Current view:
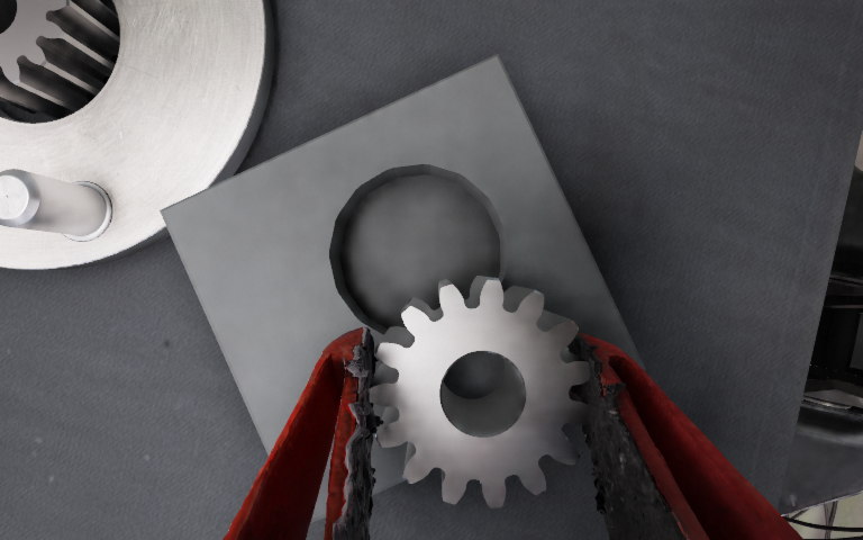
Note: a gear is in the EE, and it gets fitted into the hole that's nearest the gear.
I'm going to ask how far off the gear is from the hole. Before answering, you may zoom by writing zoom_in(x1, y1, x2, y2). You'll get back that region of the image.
zoom_in(260, 20, 780, 540)
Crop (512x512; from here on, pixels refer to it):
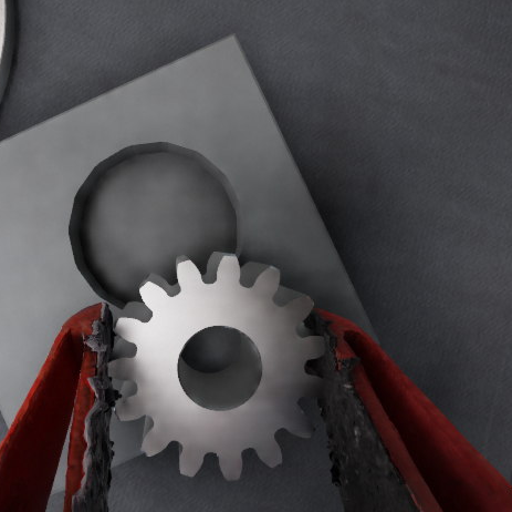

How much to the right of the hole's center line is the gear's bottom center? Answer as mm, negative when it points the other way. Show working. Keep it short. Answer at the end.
Bottom at (209,341), hole at (156,229)
Gap along the axis ≈ 5.4 mm
Pushed straight in, it lands at (207,337)
Its miss has a component of 51.4 px right
Scale that way ≈ 4.01 px/mm
Offset = 51.4 / 4.01 = 12.8 mm
So: 12.8

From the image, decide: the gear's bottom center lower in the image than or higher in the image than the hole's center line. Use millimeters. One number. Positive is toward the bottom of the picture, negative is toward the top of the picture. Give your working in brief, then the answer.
Bottom at (209,341), hole at (156,229)
Gap along the axis ≈ 5.4 mm
Pushed straight in, it lands at (207,337)
Its miss has a component of 107.9 px toward the bottom of the picture
Scale that way ≈ 4.02 px/mm
Offset = 107.9 / 4.02 = 26.8 mm
So: 26.8

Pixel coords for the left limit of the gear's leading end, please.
(119,341)

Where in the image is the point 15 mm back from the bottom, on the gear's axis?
(214,355)

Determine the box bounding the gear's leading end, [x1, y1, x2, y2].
[120, 251, 297, 429]

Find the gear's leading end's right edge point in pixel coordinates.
(298,341)

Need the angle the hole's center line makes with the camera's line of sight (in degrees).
4

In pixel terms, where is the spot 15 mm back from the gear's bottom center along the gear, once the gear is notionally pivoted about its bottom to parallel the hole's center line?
(213,353)

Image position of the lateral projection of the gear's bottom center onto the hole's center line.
(155,228)

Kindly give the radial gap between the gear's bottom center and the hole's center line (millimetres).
29.7
